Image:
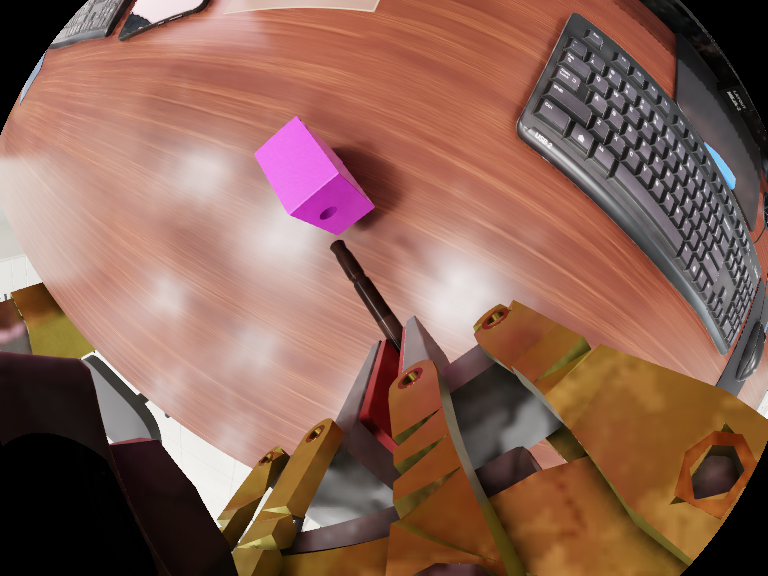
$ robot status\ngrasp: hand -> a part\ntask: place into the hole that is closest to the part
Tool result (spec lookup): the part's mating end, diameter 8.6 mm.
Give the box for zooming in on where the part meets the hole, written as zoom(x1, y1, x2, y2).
zoom(260, 190, 370, 300)
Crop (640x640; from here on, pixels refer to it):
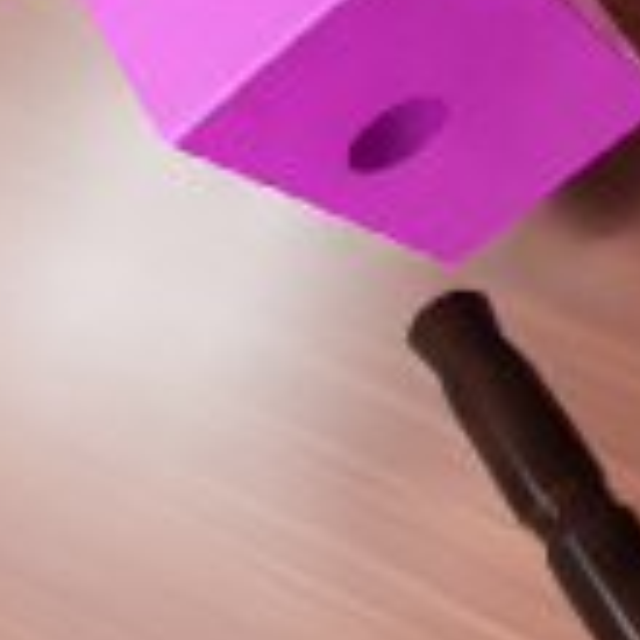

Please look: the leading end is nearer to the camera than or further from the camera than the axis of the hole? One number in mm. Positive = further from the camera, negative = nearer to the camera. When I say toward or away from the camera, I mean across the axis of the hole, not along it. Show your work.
Leading end at (443, 315), hole at (397, 134)
Gap along the axis ≈ 16.6 mm
Pushed straight in, it lands at (348, 167)
Its miss has a component of 0.6 px further from the camera
Scale that way ≈ 5.05 px/mm
Offset = 0.6 / 5.05 = 0.1 mm
So: 0.1

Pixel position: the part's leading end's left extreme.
(403, 342)

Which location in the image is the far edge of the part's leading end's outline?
(456, 333)

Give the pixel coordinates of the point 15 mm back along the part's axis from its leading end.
(533, 452)

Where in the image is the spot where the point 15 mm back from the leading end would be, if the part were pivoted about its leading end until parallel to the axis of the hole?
(536, 459)
